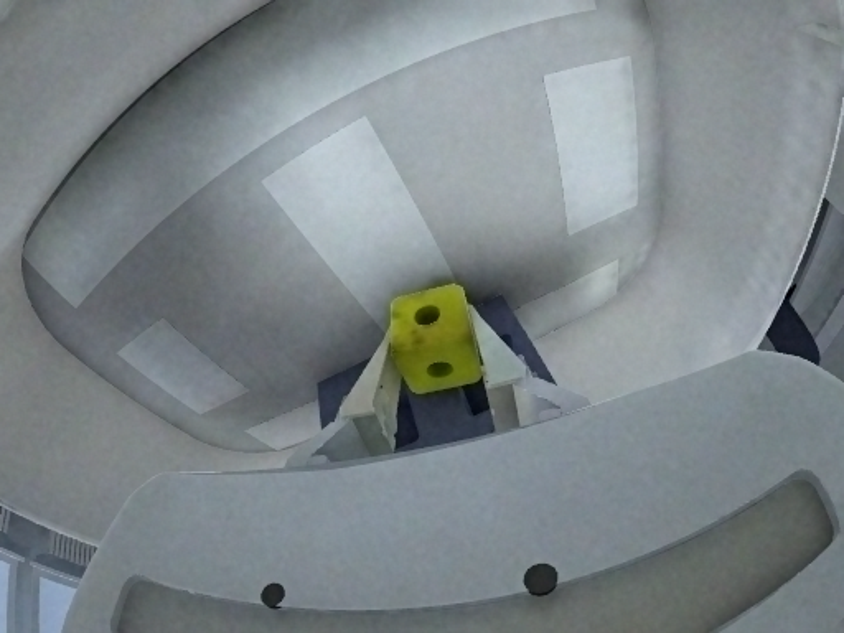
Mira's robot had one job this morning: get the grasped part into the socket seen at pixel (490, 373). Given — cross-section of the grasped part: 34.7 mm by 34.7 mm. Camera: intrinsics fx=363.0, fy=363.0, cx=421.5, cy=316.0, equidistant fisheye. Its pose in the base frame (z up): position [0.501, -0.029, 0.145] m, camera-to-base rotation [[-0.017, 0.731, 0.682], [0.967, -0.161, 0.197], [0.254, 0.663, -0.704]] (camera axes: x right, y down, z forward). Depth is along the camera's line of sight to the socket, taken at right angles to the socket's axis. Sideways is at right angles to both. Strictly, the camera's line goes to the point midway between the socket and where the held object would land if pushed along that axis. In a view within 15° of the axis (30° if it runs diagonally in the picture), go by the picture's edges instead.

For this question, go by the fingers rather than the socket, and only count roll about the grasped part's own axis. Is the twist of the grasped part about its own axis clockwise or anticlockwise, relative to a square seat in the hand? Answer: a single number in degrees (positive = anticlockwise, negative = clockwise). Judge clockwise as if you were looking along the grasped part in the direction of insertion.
-2

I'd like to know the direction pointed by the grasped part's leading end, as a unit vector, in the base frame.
[0.96, 0.29, 0.01]

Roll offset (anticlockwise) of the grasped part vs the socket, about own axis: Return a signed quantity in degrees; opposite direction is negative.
-11

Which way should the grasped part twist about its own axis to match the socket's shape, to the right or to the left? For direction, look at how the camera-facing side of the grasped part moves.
Right

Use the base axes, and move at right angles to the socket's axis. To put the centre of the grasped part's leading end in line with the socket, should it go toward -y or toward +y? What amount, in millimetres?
16.6 mm +y

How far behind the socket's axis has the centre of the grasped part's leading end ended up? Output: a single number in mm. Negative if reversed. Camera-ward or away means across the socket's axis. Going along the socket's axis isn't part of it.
13.6

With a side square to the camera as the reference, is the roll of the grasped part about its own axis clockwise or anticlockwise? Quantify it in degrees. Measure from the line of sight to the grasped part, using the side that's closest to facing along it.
11° clockwise

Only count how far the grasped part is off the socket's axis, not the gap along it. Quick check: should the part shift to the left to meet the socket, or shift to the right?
It should shift to the right.

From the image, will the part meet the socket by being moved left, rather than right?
No

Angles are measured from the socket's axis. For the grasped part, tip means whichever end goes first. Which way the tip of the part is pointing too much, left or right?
It points too much to the left.

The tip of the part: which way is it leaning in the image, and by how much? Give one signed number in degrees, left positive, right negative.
7°

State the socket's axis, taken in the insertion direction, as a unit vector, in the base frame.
[0.92, 0.40, 0.00]

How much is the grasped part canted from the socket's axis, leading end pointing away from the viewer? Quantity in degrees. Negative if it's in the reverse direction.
0

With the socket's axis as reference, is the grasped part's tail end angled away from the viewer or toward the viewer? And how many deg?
0°

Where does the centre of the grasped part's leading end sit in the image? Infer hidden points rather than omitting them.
(444,361)

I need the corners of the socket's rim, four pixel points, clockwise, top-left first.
(447,361), (508,332), (538,385), (469,418)

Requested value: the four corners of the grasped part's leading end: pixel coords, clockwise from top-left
(410,342), (472,328), (483,382), (413,396)

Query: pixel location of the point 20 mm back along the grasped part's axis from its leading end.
(435,336)

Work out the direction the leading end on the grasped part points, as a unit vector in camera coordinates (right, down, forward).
[0.26, 0.66, 0.70]

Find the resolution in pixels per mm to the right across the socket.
2.0

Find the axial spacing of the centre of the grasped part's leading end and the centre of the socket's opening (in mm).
9.1

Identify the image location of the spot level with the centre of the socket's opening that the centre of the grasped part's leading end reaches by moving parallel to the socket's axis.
(450,370)
